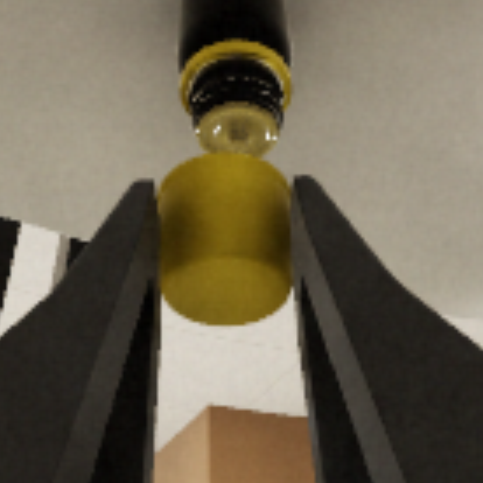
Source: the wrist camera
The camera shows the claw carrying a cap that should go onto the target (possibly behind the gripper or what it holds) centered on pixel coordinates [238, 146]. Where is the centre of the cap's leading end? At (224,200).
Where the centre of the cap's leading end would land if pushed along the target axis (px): (223,121)
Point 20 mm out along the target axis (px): (241,230)

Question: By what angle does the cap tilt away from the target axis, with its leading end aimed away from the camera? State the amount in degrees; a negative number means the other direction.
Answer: 3.0

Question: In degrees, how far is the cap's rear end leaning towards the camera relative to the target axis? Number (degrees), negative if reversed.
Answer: 3.0
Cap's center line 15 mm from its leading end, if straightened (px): (226,275)

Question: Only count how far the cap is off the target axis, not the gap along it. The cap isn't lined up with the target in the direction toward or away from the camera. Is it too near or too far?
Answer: Too near

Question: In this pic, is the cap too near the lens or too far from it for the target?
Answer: Too near
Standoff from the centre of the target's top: 19 mm
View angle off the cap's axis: 46.6°
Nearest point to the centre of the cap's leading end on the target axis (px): (241,224)
